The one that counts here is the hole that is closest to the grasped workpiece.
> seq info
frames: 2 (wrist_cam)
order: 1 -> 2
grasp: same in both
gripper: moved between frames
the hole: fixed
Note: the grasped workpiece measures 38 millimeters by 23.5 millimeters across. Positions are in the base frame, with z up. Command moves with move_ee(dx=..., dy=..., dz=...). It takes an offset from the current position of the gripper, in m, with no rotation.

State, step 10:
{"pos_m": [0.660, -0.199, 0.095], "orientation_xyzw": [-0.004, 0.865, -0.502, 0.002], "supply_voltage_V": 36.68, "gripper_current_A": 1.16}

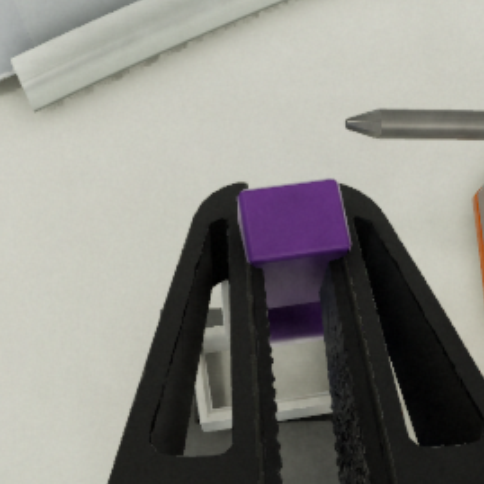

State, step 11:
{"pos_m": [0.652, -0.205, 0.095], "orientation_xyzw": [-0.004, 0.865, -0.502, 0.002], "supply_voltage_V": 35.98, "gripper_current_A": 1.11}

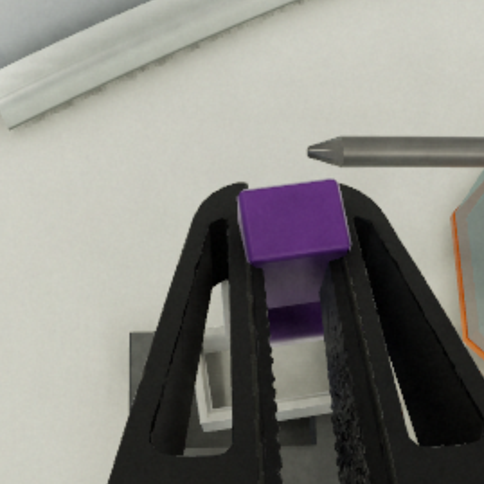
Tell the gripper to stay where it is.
move_ee(dx=0.000, dy=0.000, dz=0.000)
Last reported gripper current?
1.11 A
